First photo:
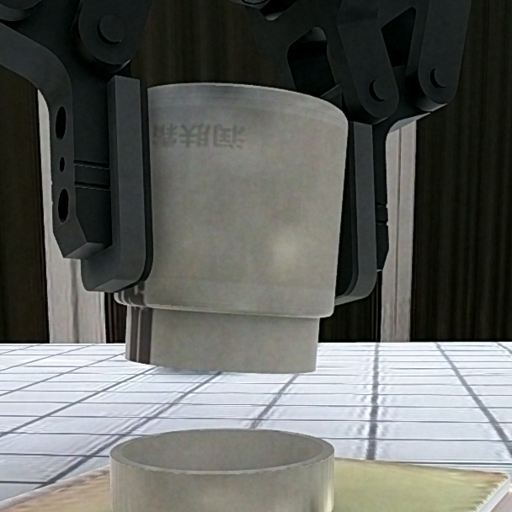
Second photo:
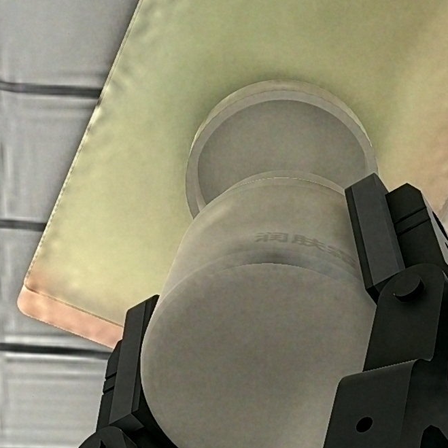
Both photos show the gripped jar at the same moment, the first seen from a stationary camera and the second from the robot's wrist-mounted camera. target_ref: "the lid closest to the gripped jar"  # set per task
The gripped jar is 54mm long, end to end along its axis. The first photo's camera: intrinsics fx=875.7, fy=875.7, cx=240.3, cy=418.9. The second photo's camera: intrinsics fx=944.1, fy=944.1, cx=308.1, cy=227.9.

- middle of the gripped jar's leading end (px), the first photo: (220, 363)
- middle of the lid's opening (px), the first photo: (222, 448)
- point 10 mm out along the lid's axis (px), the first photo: (221, 400)
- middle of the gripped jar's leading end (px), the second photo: (287, 255)
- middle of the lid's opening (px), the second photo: (282, 185)
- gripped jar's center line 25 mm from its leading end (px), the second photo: (280, 306)
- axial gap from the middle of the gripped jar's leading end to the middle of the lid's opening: 17 mm
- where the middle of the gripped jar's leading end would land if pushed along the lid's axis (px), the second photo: (286, 230)
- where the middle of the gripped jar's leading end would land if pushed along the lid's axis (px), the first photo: (221, 437)
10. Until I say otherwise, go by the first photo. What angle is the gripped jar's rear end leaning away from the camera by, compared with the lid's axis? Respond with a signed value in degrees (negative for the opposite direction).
2
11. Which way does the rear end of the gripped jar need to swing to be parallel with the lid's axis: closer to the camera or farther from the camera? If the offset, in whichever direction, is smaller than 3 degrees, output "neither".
neither
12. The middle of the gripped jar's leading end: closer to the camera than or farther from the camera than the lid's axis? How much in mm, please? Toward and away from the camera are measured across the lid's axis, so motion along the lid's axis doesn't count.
12 mm farther
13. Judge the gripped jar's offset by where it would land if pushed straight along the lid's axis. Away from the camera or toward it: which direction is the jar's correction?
Toward the camera.
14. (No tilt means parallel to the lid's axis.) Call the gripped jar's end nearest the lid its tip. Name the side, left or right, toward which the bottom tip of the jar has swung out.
left
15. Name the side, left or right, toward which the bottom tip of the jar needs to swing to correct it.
right
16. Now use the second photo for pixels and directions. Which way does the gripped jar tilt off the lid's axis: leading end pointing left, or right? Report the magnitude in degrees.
4 degrees right
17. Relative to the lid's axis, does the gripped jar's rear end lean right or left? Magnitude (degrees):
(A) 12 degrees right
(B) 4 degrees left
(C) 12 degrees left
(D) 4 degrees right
B
